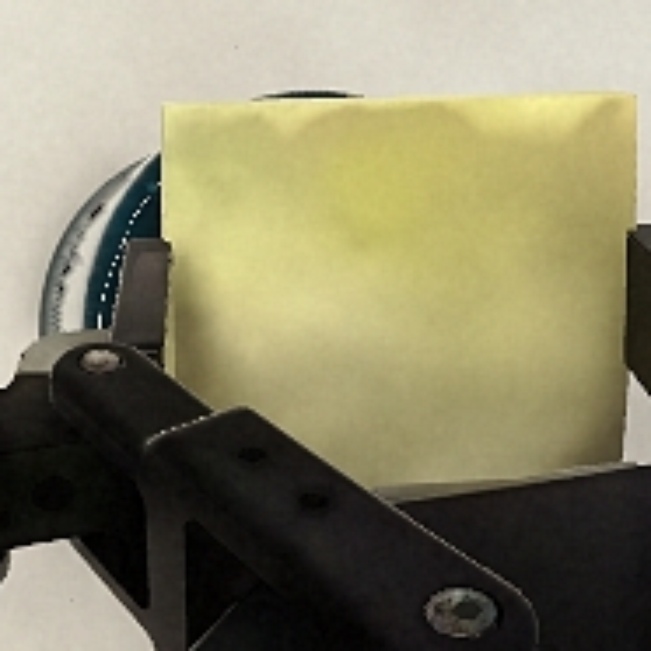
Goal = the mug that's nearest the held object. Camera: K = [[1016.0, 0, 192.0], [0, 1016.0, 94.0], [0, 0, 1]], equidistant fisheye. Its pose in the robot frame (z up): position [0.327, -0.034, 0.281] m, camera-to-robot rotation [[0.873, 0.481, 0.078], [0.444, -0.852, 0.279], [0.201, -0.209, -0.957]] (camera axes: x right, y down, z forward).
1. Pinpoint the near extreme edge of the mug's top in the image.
(92, 318)
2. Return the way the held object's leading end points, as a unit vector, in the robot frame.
[0.11, 0.27, -0.96]
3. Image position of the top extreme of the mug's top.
(339, 93)
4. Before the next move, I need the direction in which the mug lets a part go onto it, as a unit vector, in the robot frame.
[0.00, 0.00, -1.00]
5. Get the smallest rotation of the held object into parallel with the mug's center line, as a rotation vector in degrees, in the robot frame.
[-16, 7, 0]
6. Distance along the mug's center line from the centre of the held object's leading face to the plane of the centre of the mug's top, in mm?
29 mm
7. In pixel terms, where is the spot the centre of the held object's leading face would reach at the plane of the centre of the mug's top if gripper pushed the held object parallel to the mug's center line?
(335, 327)
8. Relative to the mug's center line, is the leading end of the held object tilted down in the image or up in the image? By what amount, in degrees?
up, 12°
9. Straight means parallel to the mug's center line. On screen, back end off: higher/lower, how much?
Lower, 12°
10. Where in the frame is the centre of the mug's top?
(333, 328)
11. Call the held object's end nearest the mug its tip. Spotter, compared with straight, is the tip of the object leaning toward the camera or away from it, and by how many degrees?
Away from the camera, 13°
